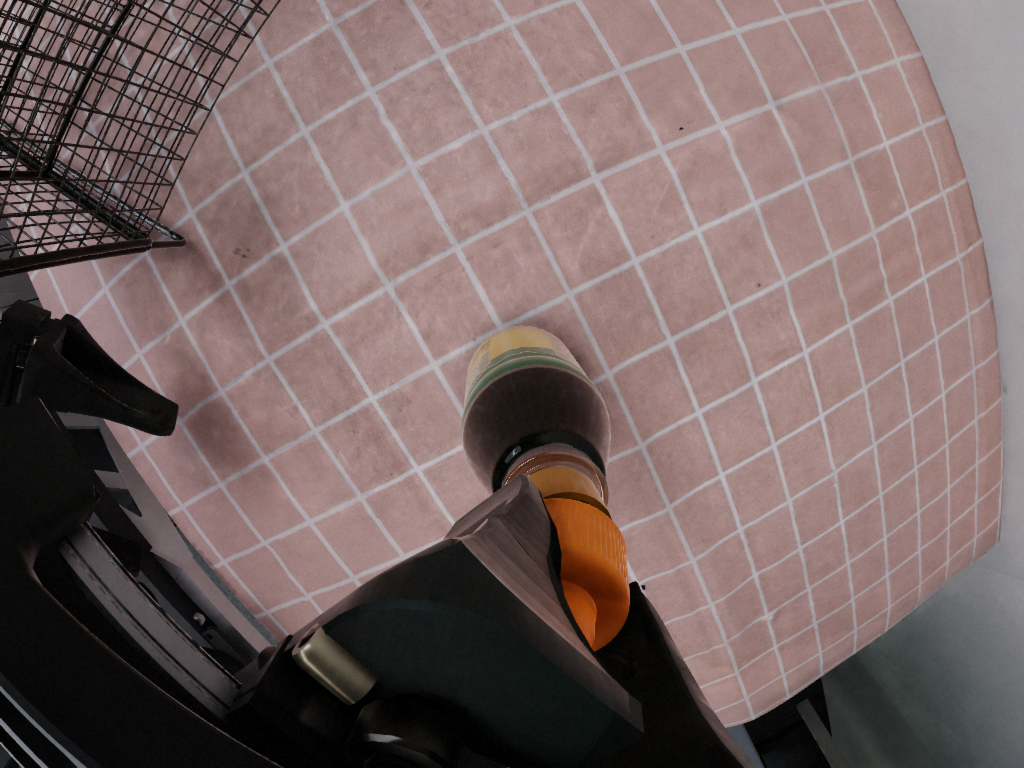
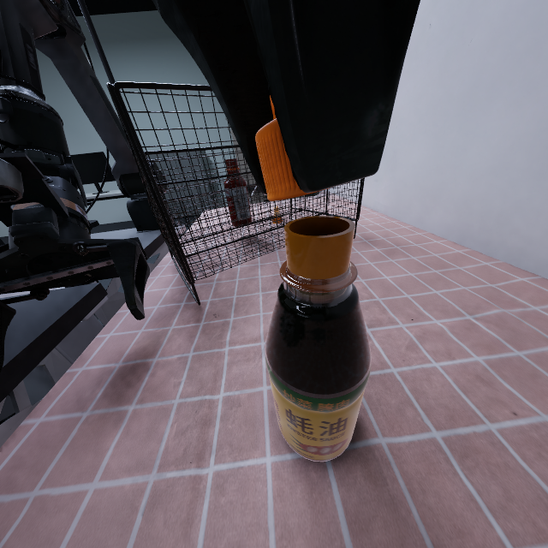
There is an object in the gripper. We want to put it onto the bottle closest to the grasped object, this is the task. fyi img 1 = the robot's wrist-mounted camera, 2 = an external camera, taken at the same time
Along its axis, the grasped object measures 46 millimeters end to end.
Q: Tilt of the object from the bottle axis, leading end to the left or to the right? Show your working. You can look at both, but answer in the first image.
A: Leading end at (558, 556)
10 mm back along its center line: (556, 582)
If it were straight, that would be at (564, 583)
The difference has a component of 8.0 px to the left
At about 4.73 px/mm, that's 8.0 / 4.73 = 1.7 mm
Its back end leans asin(1.7 / 10) = 10° that way, so its leading end points to the right
So: right
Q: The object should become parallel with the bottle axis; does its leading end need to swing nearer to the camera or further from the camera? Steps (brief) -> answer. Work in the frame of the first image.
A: Leading end at (558, 556)
10 mm back along its center line: (556, 582)
If it were straight, that would be at (564, 583)
The difference has a component of 2.1 px nearer to the camera
At about 3.57 px/mm, that's 2.1 / 3.57 = 0.6 mm
Its back end leans asin(0.6 / 10) = 3° that way, so its leading end points further from the camera
So: nearer
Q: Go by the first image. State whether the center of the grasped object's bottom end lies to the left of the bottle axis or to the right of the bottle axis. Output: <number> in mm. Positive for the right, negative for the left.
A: -2.6
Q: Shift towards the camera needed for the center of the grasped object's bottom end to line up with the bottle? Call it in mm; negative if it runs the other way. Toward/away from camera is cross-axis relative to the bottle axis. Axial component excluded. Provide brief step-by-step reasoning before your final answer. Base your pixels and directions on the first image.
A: The first image: leading end at (558, 556), bottle at (564, 535)
The second image: leading end at (311, 188), bottle at (318, 225)
Let g be the gap along the axis, d the offset away from the first image's camera, and s the offset to the right in the first image
s ≈ -2.6 mm
In the first image it looks 4.4 mm out along the axis: 0.56 g + 0.83 d + 0.01 s = 4.4
In the second image it looks 12.6 mm out along the axis: 0.95 g - 0.31 d + 0.02 s = 12.6
Solving: g = 12.3 mm, d = -3.0 mm
So: -3.0
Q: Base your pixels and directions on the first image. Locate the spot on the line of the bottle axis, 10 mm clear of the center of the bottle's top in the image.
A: (570, 558)
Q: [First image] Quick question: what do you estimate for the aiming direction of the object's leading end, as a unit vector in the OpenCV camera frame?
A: [0.12, -0.26, 0.96]
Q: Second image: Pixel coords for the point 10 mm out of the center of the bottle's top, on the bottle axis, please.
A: (318, 196)
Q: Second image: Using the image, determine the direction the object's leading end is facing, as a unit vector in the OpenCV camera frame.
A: [0.25, 0.87, 0.43]
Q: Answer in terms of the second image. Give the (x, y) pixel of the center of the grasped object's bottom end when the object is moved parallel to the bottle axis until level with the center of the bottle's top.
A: (310, 223)
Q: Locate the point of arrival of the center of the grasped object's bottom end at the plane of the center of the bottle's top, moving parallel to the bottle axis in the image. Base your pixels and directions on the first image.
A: (551, 528)
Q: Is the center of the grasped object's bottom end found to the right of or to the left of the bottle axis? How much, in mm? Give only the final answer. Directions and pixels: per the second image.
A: 2.7 mm left
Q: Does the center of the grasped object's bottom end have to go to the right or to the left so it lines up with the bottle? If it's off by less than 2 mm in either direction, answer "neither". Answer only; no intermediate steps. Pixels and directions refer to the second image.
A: right
